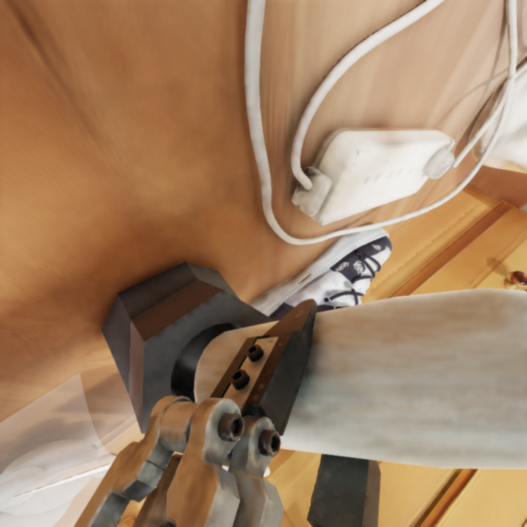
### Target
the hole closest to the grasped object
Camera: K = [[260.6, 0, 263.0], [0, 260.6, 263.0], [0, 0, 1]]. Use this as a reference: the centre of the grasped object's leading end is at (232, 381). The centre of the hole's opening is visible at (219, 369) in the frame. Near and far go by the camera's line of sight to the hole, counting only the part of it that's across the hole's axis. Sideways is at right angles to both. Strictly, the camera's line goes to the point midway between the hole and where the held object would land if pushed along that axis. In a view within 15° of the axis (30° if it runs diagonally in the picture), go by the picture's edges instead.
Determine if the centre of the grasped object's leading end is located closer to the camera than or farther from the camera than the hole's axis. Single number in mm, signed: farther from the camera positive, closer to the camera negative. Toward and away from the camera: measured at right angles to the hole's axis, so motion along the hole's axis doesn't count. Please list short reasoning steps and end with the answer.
Leading end at (232, 381), hole at (219, 369)
Gap along the axis ≈ 14.6 mm
Pushed straight in, it lands at (220, 370)
Its miss has a component of 1.1 px farther from the camera
Scale that way ≈ 1.33 px/mm
Offset = 1.1 / 1.33 = 0.8 mm
So: +0.8
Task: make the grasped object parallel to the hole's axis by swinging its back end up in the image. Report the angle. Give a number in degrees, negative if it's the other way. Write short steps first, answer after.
Leading end at (232, 381)
50 mm back along its center line: (312, 377)
If it were straight, that would be at (293, 441)
The difference has a component of 61.2 px up in the image
At about 2.49 px/mm, that's 61.2 / 2.49 = 24.6 mm
Its back end leans asin(24.6 / 50) = 29° that way, so its leading end points down in the image
So: -29
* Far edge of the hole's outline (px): (244, 394)
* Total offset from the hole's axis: 0.9 mm
